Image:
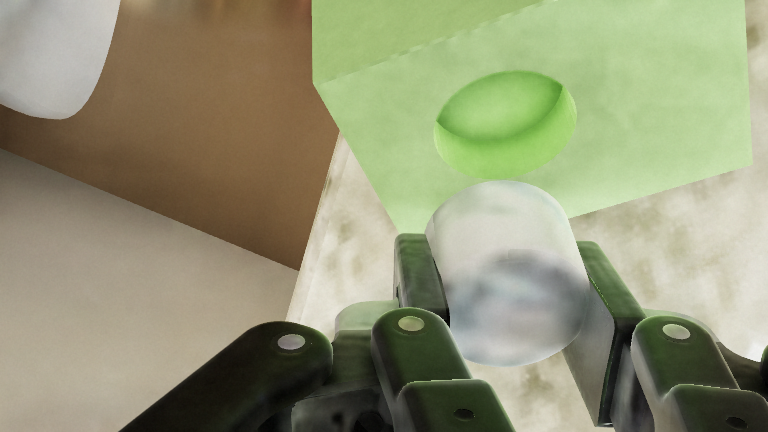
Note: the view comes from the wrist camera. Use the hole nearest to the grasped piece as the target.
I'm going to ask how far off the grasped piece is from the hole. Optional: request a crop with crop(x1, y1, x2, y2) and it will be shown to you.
crop(320, 0, 740, 420)
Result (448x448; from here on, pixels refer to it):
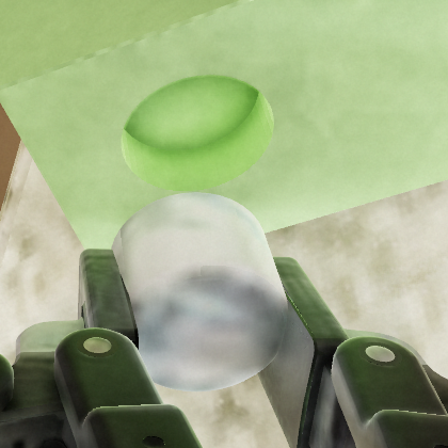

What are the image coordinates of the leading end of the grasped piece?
(187, 257)

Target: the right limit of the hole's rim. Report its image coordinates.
(273, 118)

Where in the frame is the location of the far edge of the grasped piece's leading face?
(202, 314)

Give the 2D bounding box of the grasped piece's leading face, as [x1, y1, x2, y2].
[109, 192, 266, 315]

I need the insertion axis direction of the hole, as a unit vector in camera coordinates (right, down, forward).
[-0.07, -0.74, 0.67]

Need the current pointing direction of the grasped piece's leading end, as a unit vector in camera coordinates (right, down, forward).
[-0.02, -0.59, 0.81]

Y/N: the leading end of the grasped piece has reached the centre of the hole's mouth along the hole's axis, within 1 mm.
No

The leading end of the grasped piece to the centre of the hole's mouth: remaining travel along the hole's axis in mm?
28.1 mm

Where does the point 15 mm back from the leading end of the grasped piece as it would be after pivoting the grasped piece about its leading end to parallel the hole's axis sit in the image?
(201, 319)

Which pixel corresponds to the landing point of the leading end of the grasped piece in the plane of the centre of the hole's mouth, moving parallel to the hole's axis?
(167, 159)

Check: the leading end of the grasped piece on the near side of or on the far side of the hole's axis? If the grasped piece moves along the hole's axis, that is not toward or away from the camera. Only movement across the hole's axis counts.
Far side

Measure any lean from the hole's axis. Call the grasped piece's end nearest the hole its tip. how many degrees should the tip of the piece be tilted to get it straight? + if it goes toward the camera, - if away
+12°
